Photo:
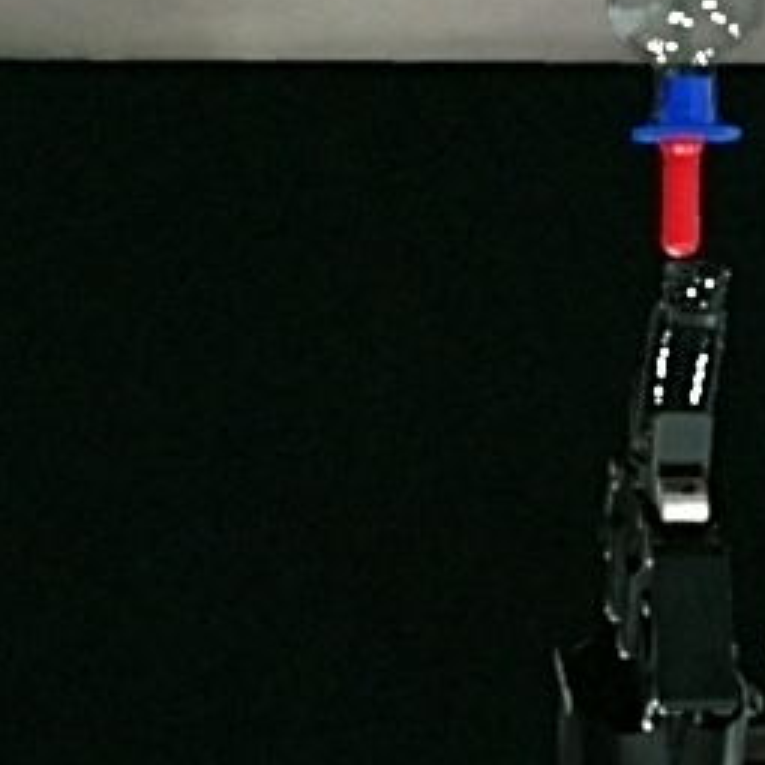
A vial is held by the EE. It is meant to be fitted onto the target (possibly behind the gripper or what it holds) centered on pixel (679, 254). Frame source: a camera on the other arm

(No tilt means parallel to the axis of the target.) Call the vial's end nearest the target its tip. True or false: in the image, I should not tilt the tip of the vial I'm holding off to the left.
False
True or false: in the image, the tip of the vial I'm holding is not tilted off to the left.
True
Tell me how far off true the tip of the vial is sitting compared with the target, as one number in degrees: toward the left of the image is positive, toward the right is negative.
-8°
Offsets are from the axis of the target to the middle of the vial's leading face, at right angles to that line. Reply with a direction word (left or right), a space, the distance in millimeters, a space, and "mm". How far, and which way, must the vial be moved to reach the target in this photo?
left 6 mm
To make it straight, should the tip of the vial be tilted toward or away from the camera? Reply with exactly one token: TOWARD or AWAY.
AWAY
